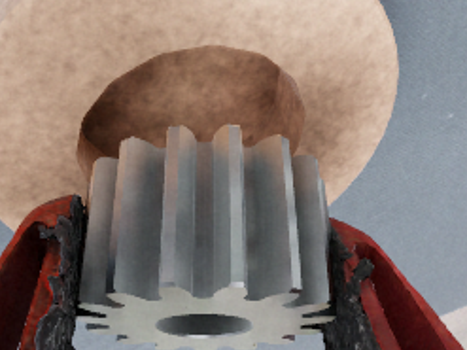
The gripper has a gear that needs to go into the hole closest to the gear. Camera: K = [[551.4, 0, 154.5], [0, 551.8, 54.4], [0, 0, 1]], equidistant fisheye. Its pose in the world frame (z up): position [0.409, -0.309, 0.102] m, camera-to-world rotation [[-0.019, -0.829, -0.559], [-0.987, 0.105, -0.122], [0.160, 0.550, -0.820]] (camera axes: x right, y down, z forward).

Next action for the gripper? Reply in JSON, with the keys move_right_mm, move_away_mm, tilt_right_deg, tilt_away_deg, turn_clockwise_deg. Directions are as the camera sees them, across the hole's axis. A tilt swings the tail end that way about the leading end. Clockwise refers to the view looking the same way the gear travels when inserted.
{"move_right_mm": 0.5, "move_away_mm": -2.4, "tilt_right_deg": 15, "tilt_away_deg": -10, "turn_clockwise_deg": 0}

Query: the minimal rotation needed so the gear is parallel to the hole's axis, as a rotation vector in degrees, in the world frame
[12, 13, 0]

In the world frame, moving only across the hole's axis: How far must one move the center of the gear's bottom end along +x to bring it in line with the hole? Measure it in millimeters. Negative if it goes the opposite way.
2.4

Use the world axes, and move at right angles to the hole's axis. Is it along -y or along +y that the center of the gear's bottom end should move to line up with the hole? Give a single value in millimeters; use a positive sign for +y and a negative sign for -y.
0.1

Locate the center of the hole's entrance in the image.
(194, 144)

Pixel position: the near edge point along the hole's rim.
(165, 52)

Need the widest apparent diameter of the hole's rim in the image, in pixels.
233

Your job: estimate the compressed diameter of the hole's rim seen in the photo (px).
167

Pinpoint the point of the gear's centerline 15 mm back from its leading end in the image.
(205, 267)

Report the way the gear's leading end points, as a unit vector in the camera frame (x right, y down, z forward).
[0.06, -0.73, 0.68]

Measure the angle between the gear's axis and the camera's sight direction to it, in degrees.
61.2

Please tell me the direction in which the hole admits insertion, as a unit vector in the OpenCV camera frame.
[-0.16, -0.55, 0.82]

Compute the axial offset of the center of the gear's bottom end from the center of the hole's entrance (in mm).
9.6

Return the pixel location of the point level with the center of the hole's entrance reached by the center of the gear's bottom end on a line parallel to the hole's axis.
(194, 153)

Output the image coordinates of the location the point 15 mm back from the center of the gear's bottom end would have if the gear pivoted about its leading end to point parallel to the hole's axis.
(226, 256)
